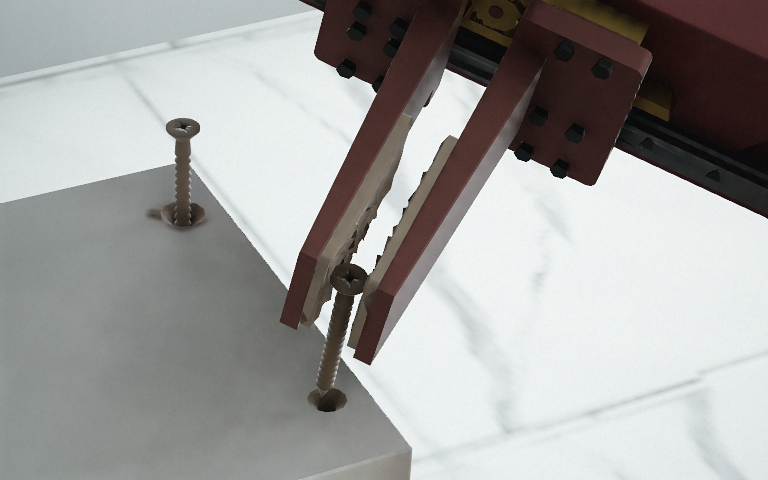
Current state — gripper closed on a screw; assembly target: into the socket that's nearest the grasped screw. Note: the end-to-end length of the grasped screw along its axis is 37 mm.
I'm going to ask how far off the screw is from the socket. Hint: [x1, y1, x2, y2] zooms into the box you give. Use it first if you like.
[160, 230, 410, 480]
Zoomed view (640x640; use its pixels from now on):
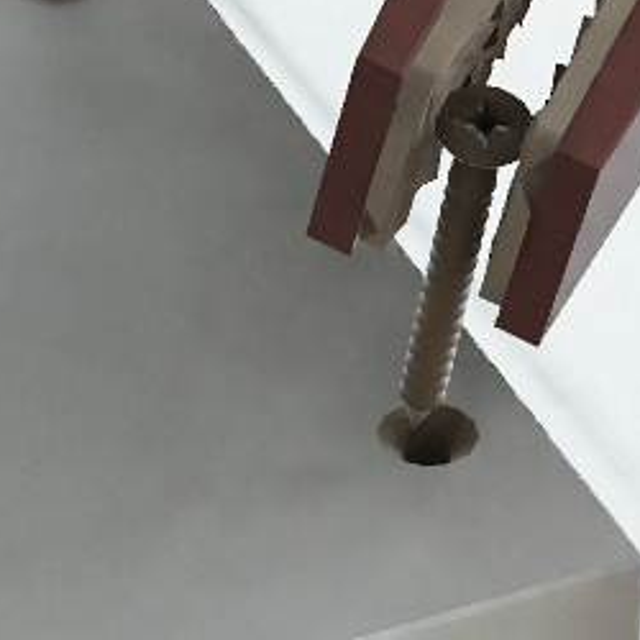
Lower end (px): [412, 430]
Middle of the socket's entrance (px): [427, 434]
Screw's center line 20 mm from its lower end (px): [451, 266]
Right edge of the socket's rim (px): [471, 436]
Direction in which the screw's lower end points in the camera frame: [-0.16, 0.64, 0.75]
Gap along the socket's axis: 2.0 mm
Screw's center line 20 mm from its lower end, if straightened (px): [422, 216]
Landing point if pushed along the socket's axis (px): [411, 450]
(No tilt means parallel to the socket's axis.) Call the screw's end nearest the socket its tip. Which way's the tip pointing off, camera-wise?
Away from the camera.
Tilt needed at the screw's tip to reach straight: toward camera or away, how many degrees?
Toward, 14.4°
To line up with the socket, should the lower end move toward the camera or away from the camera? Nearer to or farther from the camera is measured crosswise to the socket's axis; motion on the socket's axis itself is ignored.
Away
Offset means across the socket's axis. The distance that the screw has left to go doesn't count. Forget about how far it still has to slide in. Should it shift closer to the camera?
No
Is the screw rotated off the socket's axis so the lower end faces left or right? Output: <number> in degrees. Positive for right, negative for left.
-6.5
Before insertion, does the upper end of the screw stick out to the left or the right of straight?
right
